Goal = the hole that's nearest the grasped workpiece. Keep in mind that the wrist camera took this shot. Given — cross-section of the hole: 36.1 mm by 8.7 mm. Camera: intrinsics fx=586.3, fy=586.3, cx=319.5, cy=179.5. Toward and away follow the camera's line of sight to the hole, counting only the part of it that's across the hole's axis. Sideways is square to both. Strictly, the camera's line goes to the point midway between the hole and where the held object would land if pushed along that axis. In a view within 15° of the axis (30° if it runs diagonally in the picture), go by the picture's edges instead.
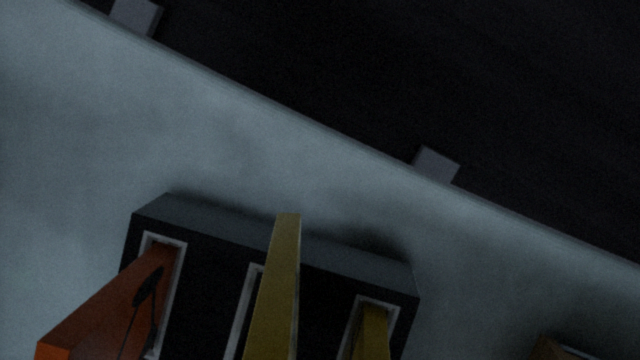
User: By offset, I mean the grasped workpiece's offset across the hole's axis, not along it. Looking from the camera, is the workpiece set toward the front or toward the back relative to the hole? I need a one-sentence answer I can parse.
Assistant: It is set toward the front.
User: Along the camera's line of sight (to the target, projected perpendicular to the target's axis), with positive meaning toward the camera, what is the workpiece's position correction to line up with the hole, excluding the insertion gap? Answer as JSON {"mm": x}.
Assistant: {"mm": -23.7}
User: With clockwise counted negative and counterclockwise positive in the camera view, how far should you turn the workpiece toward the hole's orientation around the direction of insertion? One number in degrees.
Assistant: -14°
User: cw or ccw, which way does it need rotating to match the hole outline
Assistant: cw
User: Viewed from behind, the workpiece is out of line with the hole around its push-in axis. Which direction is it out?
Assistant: Counterclockwise
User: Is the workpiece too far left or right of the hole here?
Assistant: right
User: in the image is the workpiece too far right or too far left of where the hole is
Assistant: too far right
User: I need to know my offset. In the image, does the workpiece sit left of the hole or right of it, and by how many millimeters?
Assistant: Right of it, 2.4 mm
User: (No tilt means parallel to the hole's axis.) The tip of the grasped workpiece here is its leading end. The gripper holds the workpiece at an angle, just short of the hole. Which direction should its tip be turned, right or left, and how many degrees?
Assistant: Right, 5 degrees
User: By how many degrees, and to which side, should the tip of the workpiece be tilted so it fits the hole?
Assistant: 5° to the right
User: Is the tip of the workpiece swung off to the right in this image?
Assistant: No.
